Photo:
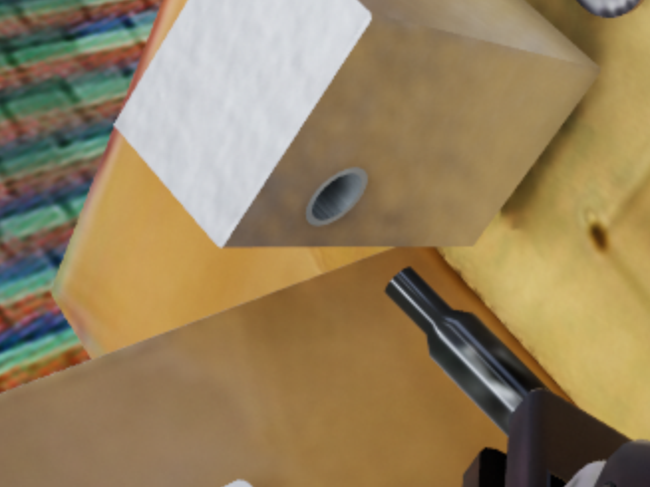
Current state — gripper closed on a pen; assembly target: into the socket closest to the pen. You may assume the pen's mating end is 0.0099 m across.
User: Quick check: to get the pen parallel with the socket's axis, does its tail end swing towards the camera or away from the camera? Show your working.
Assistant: Leading end at [398, 280]
20 mm back along its center line: [482, 365]
If it were straight, that would be at [476, 364]
The difference has a component of 6.5 px away from the camera
At about 2.17 px/mm, that's 6.5 / 2.17 = 3.0 mm
Its tail end leans asin(3.0 / 20) = 9° that way, so its leading end points towards the camera
Answer: Towards

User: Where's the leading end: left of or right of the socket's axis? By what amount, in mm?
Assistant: Left, 2.0 mm

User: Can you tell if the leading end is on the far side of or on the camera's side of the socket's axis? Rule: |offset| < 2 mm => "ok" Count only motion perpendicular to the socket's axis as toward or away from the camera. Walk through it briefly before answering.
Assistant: Leading end at [398, 280], socket at [337, 196]
Gap along the axis ≈ 23.3 mm
Pushed straight in, it lands at [313, 188]
Its miss has a component of 21.5 px towards the camera
Scale that way ≈ 2.89 px/mm
Offset = 21.5 / 2.89 = 7.4 mm
Answer: Camera's side

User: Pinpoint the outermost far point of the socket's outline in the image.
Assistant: [346, 207]

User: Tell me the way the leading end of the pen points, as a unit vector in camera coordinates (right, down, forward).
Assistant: [-0.69, -0.67, 0.26]
